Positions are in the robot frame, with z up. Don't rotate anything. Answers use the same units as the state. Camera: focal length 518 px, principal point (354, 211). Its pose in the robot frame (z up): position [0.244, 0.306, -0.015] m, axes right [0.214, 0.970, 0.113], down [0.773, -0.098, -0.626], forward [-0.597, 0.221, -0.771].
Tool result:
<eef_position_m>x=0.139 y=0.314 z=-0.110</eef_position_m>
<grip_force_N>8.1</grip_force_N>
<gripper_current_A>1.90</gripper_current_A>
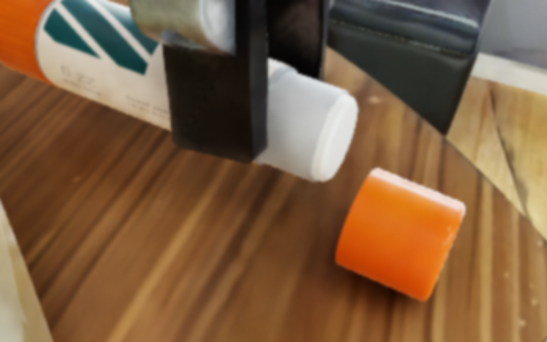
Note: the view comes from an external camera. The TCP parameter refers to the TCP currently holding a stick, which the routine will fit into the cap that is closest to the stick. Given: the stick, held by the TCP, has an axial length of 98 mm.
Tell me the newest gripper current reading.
1.90 A
